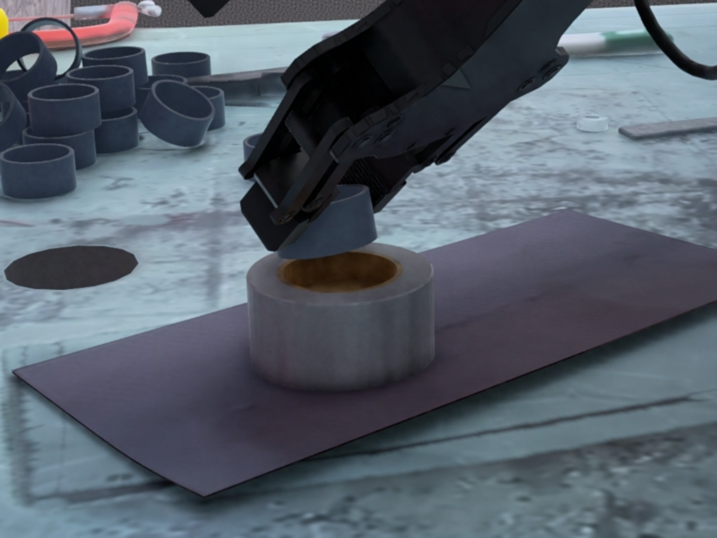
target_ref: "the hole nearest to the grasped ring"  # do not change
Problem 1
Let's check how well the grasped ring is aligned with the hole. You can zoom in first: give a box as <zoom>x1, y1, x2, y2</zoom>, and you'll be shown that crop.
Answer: <zoom>230, 140, 460, 370</zoom>
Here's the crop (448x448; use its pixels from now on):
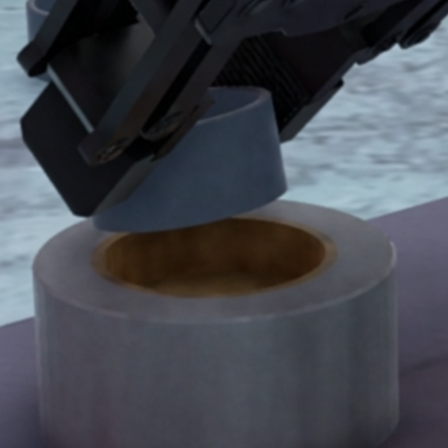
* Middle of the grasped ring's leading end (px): [190, 204]
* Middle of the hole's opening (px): [214, 254]
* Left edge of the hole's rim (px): [102, 258]
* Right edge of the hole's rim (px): [326, 250]
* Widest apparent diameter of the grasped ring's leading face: 198 px
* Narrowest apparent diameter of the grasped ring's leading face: 41 px
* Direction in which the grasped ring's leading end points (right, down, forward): [0.18, 0.96, 0.22]
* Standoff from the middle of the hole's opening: 5.1 mm
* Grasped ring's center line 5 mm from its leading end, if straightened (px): [188, 172]
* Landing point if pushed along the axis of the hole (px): [191, 236]
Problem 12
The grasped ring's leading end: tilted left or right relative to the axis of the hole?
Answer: Right
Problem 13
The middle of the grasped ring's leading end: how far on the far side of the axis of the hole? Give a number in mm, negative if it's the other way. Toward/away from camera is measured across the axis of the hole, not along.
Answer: 8.0
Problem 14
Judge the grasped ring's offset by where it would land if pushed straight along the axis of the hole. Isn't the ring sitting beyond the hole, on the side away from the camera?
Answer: Yes
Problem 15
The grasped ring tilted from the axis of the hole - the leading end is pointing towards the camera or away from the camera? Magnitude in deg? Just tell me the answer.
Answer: 7 degrees towards
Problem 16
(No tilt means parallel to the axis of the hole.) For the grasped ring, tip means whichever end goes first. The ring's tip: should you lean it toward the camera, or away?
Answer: away
